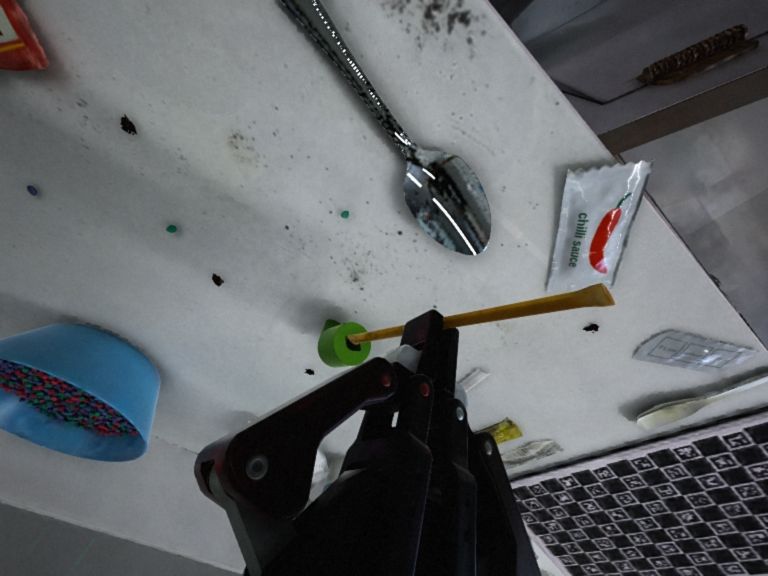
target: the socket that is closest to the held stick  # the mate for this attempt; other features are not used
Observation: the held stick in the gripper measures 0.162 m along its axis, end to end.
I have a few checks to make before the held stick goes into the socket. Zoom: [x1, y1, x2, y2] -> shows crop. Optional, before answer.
[290, 280, 390, 380]
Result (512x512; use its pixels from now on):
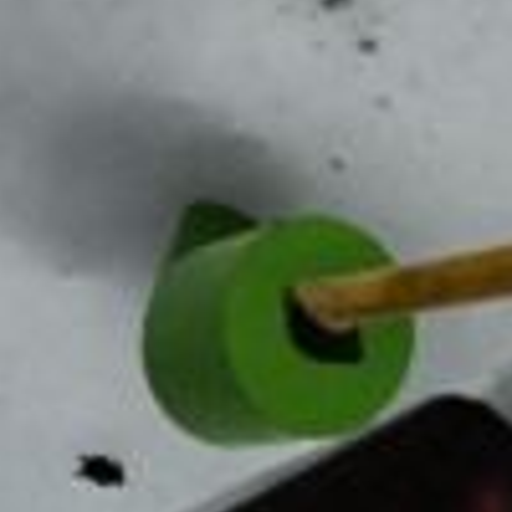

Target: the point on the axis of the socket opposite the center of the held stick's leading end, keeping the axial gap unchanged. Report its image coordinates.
(372, 313)

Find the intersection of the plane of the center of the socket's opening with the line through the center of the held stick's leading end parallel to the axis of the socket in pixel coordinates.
(270, 317)

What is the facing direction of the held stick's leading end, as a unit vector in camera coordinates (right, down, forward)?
[-0.57, 0.22, 0.80]

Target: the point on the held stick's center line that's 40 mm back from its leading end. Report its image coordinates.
(480, 276)

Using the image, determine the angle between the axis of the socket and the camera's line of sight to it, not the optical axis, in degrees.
30°

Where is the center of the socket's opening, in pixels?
(323, 324)

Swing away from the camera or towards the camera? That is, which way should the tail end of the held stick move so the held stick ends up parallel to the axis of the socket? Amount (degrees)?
away, 1°

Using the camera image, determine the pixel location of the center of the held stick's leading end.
(318, 306)

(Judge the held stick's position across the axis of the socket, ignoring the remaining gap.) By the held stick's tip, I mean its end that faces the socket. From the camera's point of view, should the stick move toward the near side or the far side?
Toward the far side.

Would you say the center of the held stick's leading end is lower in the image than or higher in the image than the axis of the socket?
higher
